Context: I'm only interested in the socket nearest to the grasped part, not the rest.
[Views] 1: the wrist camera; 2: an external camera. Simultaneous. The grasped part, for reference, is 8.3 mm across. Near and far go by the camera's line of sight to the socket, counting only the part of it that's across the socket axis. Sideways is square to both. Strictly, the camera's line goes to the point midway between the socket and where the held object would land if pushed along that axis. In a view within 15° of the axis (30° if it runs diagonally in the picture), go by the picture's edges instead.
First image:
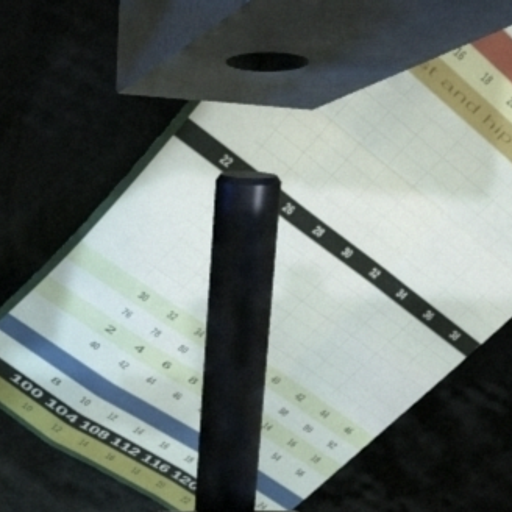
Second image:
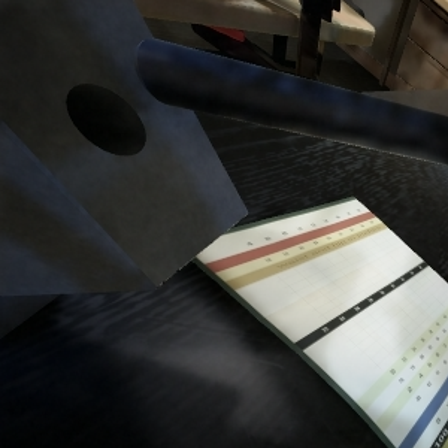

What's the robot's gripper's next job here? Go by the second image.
Swing the grasped part's rear end 14.0 degrees toward the top of the picture and 6.1 degrees nearer to the camera, pivoting on its leading end. Move the grasped part 0.67 cm toward the bottom of the picture and 0.55 cm further from the camera. Then push it straight in.
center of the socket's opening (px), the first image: [267, 62]
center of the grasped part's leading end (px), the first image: [248, 174]
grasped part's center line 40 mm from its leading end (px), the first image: [227, 471]
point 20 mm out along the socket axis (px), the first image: [259, 216]
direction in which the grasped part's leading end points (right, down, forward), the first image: [0.02, -0.94, -0.34]
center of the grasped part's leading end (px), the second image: [156, 71]
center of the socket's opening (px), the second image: [110, 121]
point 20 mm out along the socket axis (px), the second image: [232, 120]
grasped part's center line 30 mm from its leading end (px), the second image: [373, 123]
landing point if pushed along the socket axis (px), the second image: [38, 71]
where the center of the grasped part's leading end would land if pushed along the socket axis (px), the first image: [255, 46]
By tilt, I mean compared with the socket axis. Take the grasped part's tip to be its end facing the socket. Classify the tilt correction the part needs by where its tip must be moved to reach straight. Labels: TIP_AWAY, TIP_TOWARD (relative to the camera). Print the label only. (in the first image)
TIP_AWAY
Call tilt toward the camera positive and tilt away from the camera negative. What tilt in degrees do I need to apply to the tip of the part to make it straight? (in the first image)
-15.2°
